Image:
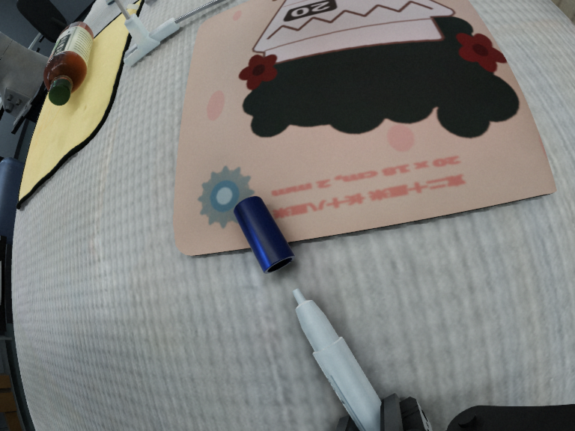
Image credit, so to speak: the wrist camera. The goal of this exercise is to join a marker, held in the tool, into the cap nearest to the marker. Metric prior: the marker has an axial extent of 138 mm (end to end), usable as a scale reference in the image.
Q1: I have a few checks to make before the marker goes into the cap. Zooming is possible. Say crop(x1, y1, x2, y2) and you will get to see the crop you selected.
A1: crop(230, 220, 350, 340)
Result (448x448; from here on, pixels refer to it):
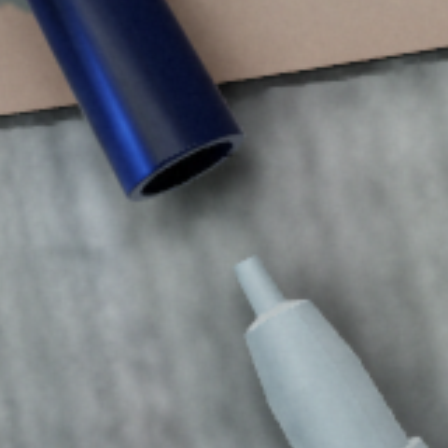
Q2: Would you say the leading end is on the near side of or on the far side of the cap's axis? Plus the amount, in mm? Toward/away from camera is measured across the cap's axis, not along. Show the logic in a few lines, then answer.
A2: Leading end at (244, 261), cap at (187, 169)
Gap along the axis ≈ 11.8 mm
Pushed straight in, it lands at (193, 170)
Its miss has a component of 4.2 px to the far side
Scale that way ≈ 1.87 px/mm
Offset = 4.2 / 1.87 = 2.2 mm
=> Far side, 2.2 mm
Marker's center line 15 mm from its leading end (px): (312, 379)
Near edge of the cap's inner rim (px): (181, 158)
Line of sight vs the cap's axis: 78°
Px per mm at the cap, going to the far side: 1.9
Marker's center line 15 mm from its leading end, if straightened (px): (312, 379)
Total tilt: 1°
